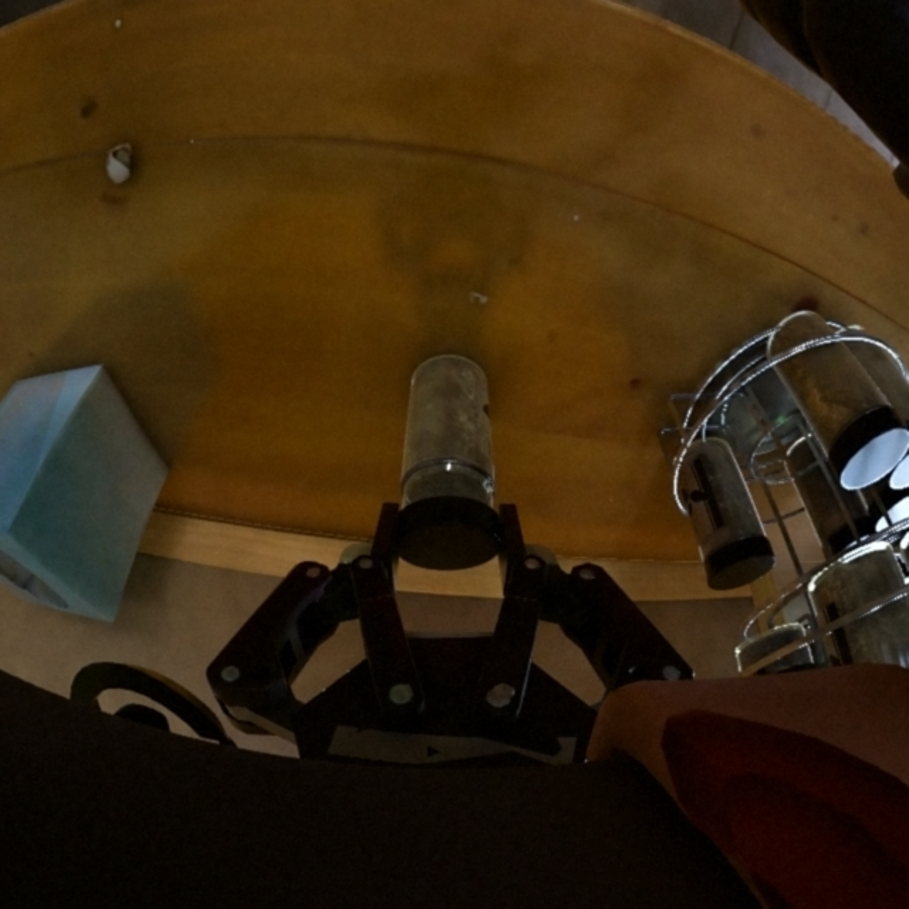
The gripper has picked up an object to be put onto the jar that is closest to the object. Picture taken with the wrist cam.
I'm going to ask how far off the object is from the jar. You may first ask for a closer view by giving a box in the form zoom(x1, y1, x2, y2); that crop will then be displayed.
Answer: zoom(380, 450, 560, 630)
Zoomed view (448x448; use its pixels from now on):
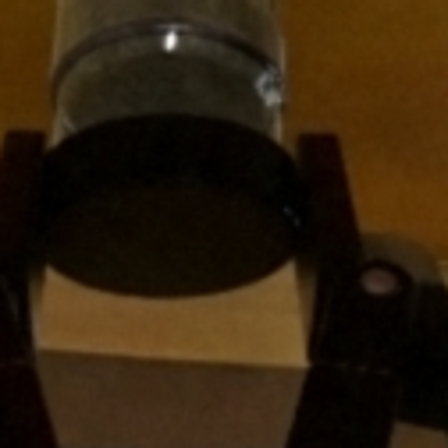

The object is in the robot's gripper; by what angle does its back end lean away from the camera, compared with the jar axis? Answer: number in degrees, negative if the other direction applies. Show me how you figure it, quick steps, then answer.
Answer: Leading end at (166, 182)
10 mm back along its center line: (167, 234)
If it were straight, that would be at (166, 232)
The difference has a component of 1.9 px away from the camera
At about 3.02 px/mm, that's 1.9 / 3.02 = 0.6 mm
Its back end leans asin(0.6 / 10) = 3° that way, so its leading end points toward the camera
Answer: 3
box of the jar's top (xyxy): [52, 84, 281, 212]
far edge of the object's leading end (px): (165, 240)
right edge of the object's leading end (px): (297, 181)
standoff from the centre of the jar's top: 7.7 mm
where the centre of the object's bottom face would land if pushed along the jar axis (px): (167, 145)
